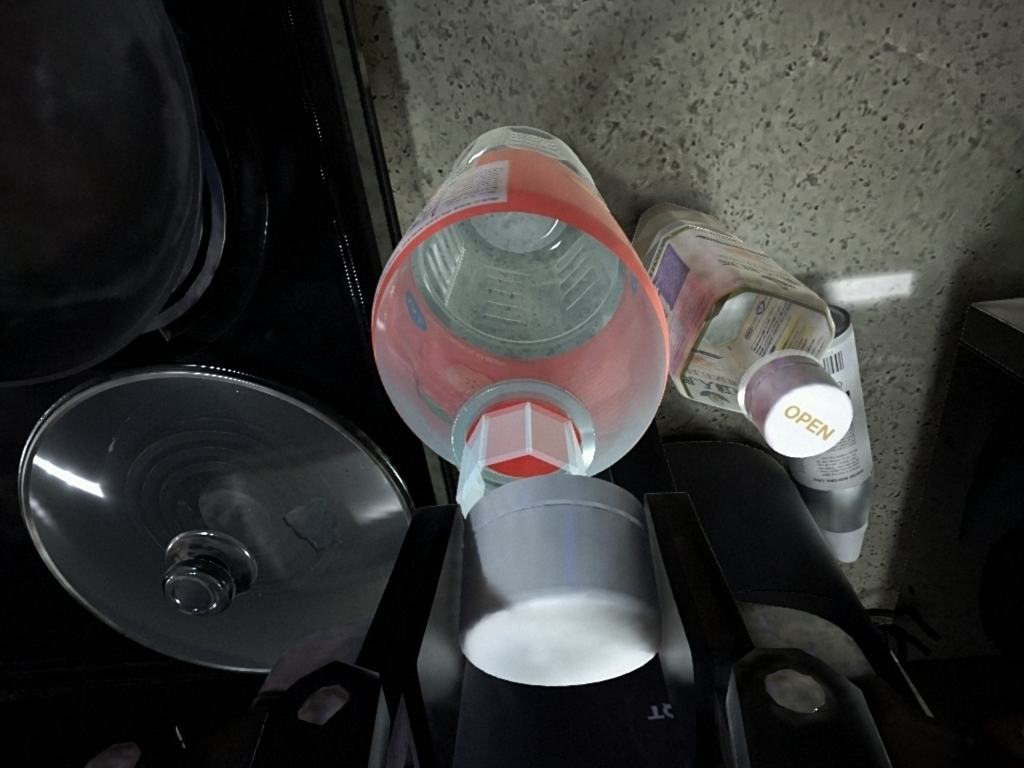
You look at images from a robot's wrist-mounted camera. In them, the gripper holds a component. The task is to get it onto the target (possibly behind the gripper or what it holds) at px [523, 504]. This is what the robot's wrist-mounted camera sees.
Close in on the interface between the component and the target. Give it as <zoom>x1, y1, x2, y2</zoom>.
<zoom>440, 320, 830, 710</zoom>
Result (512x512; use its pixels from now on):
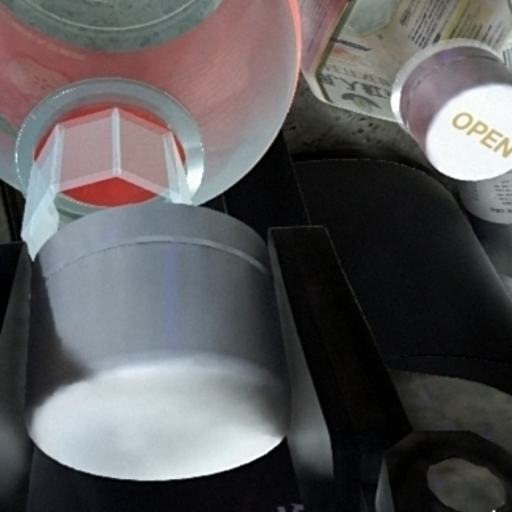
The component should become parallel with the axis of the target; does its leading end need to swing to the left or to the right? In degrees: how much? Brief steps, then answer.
Leading end at [151, 275]
20 mm back along its center line: [163, 428]
If it were straight, that would be at [160, 401]
The difference has a component of 2.7 px to the right
At about 9.17 px/mm, that's 2.7 / 9.17 = 0.3 mm
Its tail end leans asin(0.3 / 20) = 1° that way, so its leading end points to the left
Answer: right, 1°
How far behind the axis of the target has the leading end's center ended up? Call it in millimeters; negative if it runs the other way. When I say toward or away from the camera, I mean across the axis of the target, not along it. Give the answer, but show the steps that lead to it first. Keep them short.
Leading end at [151, 275], target at [109, 241]
Gap along the axis ≈ 12.1 mm
Pushed straight on, it lands at [147, 217]
Its miss has a component of 22.9 px toward the viewer
Scale that way ≈ 5.53 px/mm
Offset = 22.9 / 5.53 = 4.1 mm
Answer: -4.1
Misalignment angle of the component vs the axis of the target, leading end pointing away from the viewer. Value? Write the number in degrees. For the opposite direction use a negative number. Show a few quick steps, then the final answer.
If it were straight, the component would be seen about 41° from end-on
It's seen about 56° from end-on
Its tail end leans 56 - 41 = 15° away from the viewer, so its leading end points toward the viewer
Answer: -15
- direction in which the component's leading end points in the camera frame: [-0.01, -0.68, 0.74]
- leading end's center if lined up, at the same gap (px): [109, 300]
